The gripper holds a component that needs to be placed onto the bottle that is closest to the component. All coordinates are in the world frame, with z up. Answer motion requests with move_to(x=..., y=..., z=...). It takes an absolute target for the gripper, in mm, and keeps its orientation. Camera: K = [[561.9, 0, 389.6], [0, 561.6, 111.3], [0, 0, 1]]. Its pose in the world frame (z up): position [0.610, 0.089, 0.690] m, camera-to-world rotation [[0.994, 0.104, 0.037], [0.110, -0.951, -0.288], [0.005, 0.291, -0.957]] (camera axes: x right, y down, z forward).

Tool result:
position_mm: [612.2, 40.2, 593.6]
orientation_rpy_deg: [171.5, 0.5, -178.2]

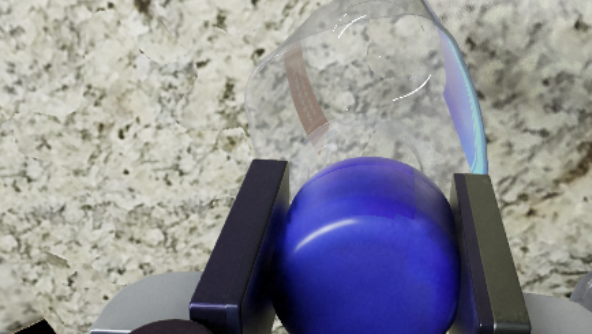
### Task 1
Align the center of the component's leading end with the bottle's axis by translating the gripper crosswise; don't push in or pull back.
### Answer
move_to(x=610.4, y=39.9, z=593.6)
